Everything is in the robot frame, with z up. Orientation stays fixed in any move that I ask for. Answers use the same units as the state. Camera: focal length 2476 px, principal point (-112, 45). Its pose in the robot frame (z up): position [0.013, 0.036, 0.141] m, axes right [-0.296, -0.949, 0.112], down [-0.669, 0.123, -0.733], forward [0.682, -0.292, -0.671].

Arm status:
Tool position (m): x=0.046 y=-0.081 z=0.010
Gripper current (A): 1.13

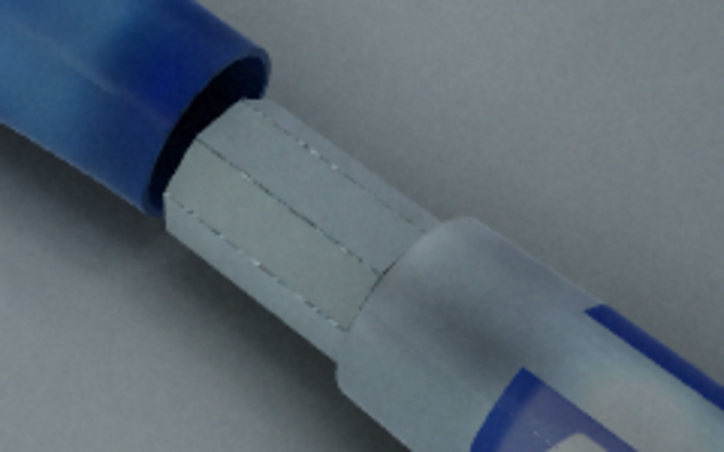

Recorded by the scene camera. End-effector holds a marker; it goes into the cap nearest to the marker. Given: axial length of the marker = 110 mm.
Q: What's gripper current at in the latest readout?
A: 1.13 A
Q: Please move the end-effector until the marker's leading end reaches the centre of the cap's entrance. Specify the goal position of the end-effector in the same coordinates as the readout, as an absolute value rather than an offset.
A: x=0.048 y=-0.081 z=0.011
